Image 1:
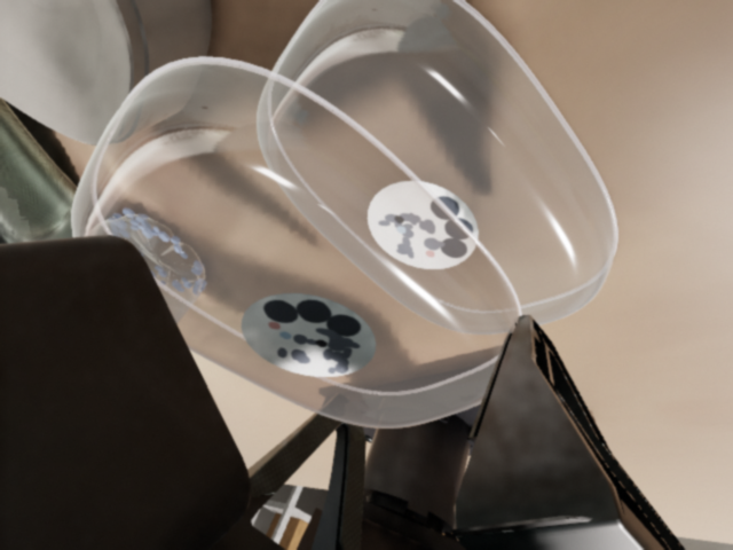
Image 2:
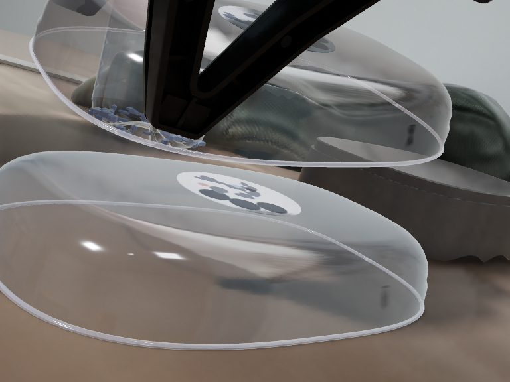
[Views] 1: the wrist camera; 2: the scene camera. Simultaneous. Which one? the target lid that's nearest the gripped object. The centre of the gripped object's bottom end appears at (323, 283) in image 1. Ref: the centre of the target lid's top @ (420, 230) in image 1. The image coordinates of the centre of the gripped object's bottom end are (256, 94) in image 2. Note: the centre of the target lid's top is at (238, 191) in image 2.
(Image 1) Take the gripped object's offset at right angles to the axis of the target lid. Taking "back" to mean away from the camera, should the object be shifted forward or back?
forward
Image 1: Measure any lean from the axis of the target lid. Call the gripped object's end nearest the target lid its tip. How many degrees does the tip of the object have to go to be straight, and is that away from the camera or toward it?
9°, toward the camera
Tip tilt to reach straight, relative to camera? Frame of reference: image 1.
9° toward the camera.
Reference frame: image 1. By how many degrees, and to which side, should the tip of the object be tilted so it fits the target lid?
12° to the right
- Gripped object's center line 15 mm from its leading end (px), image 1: (313, 319)
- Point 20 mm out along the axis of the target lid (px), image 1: (403, 272)
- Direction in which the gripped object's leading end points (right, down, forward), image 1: [0.11, -0.69, 0.71]
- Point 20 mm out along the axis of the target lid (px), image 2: (256, 126)
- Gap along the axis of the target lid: 28 mm
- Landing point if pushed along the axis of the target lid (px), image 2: (234, 174)
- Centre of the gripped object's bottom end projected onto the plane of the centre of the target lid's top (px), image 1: (354, 228)
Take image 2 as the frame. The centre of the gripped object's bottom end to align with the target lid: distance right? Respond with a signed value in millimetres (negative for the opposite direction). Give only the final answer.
3
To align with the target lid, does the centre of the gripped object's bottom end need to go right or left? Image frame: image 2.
Right
